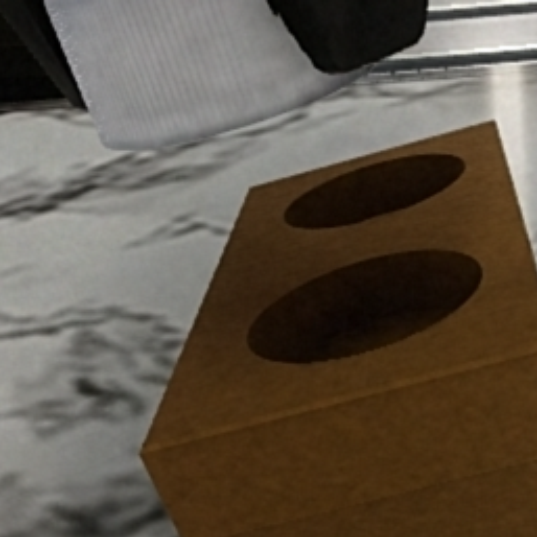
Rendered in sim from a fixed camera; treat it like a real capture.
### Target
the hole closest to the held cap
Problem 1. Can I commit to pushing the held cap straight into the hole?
No. Move the held cap 5.7 mm to the right and 12.4 mm further from the camera. Then guide it straight in.
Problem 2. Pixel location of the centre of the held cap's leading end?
(241, 98)
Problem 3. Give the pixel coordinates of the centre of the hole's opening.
(363, 302)
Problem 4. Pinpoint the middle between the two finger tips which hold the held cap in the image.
(252, 63)
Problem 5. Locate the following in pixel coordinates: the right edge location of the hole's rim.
(479, 263)
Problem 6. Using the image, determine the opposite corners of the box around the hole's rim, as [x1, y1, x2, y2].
[247, 250, 482, 363]
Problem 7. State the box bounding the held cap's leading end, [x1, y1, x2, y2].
[102, 51, 378, 151]
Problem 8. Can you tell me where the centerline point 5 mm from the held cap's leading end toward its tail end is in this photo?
(224, 50)
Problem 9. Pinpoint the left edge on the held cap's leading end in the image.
(102, 142)
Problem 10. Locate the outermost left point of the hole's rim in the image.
(246, 341)
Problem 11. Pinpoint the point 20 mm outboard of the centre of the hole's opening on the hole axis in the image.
(313, 152)
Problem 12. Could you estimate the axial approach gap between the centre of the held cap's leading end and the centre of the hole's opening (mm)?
30.4 mm
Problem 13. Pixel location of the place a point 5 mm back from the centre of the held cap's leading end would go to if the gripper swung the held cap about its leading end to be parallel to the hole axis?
(223, 50)
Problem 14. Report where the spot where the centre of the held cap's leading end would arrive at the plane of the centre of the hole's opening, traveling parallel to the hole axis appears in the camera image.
(332, 351)
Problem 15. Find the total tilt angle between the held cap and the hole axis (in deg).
0°
